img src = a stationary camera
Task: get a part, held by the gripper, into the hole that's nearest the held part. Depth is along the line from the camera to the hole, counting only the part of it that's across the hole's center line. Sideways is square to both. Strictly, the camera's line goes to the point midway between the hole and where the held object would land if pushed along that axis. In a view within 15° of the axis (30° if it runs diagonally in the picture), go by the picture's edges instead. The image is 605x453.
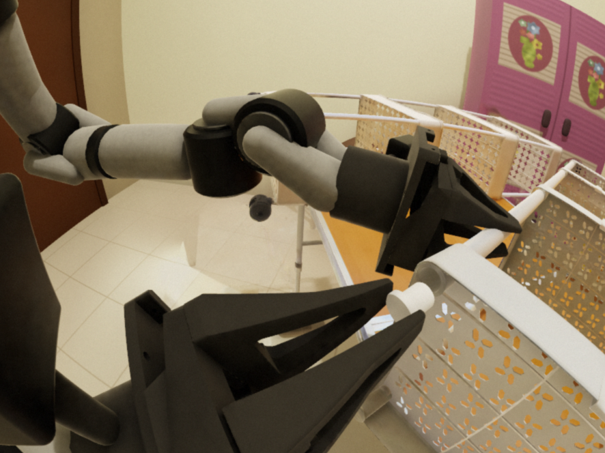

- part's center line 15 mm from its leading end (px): [400, 311]

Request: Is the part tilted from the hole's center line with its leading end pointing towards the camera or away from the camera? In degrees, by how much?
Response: towards, 14 degrees

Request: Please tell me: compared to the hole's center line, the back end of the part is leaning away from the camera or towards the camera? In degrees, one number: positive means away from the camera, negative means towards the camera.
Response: +14
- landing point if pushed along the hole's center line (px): [444, 279]
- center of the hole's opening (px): [429, 280]
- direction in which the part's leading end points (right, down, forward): [0.87, -0.42, 0.25]
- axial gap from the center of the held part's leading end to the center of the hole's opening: 16.4 mm
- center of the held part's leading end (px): [425, 293]
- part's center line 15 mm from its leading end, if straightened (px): [403, 308]

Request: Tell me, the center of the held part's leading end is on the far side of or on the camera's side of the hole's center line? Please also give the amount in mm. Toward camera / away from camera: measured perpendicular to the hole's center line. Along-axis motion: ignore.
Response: camera's side, 8.1 mm
